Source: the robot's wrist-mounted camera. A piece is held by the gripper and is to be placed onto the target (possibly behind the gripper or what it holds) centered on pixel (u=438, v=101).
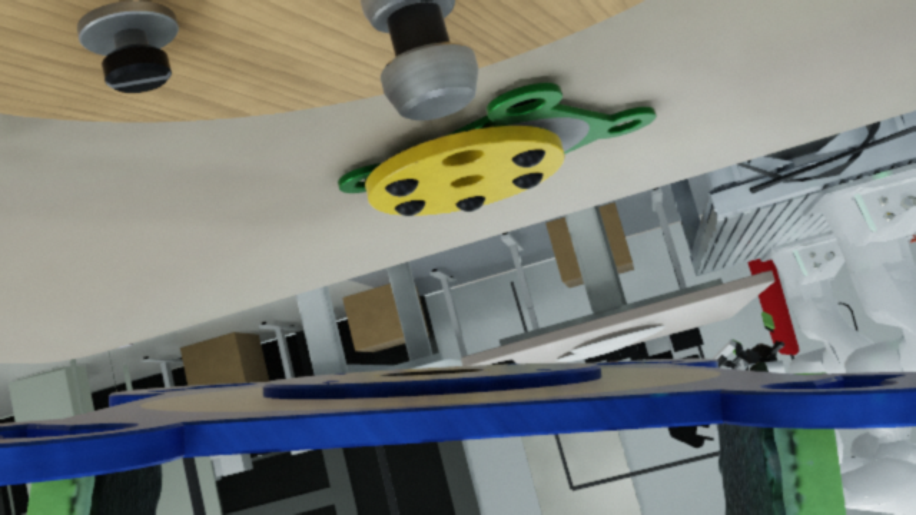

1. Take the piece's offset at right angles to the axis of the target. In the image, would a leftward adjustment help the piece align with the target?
No
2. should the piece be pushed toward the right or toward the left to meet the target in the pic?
toward the right
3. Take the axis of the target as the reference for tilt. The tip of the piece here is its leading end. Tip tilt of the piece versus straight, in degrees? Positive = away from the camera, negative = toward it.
-5.0°
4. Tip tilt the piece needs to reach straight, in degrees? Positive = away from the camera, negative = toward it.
+5.0°
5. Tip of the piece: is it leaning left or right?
Right.
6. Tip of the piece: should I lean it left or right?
Left.
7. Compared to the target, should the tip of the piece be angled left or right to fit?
Left.
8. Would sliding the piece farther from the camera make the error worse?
Yes
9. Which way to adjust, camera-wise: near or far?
Near.
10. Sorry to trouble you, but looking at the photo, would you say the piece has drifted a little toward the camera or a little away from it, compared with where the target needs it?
away
